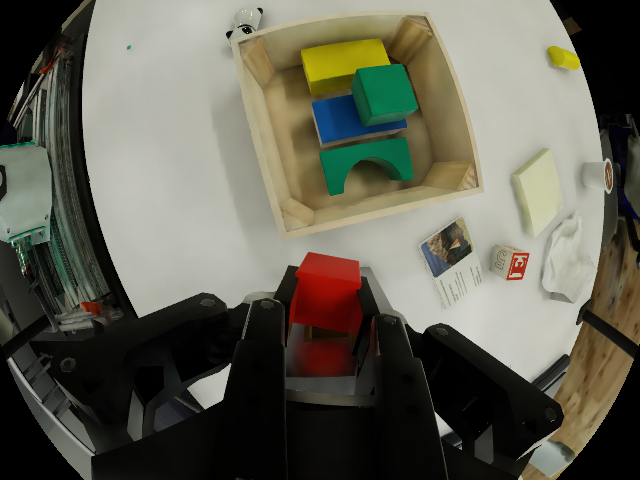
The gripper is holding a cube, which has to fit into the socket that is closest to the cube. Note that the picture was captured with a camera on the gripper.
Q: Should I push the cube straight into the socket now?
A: No. Tilt the cube's tail end 10° to the left, pivoting on its leading end. Twist it 7° anticlockwise, as seen from its tail end. Shift the cube 8.0 mm to the right. Then push it straight in.

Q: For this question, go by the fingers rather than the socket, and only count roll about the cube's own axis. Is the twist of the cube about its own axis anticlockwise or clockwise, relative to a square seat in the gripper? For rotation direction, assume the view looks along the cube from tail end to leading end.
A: Clockwise

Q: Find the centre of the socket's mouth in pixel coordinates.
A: (337, 320)

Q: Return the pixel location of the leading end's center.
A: (322, 312)

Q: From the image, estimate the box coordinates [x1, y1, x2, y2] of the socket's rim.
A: [308, 304, 369, 338]

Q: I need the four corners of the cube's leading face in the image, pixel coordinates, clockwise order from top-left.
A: (301, 294), (349, 303), (348, 333), (290, 322)

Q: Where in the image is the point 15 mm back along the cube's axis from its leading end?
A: (327, 288)

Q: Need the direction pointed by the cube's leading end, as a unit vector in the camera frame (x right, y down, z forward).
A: [-0.15, 0.95, 0.26]
